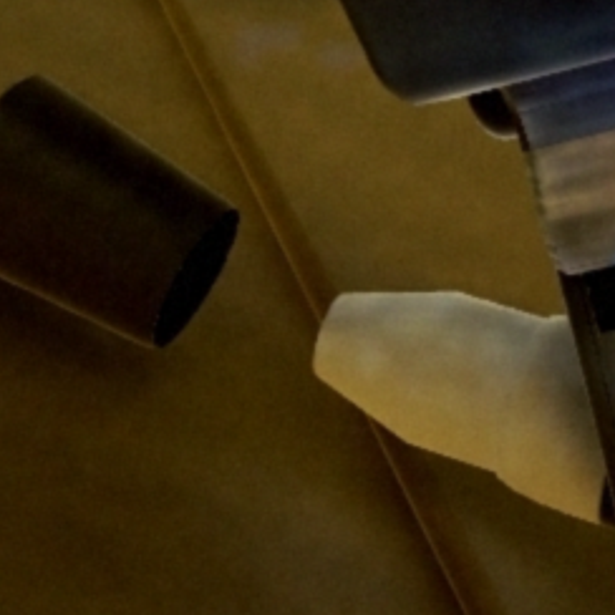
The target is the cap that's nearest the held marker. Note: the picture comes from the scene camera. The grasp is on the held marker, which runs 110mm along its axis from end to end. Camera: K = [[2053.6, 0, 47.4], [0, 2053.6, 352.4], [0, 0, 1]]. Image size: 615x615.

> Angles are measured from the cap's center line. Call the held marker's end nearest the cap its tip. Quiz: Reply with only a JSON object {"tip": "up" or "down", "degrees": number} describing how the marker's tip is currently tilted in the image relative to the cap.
{"tip": "down", "degrees": 12}
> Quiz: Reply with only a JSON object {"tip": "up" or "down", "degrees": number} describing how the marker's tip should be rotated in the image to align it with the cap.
{"tip": "up", "degrees": 12}
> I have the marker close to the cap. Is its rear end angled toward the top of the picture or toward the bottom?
Top
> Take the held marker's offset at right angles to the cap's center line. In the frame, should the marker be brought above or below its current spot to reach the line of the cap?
Below
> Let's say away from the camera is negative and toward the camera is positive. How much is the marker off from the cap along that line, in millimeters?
-5.6 mm
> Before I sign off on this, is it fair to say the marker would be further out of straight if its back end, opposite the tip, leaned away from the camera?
No
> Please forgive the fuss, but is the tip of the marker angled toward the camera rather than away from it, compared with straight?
No
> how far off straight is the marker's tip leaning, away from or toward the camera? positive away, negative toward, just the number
+7°
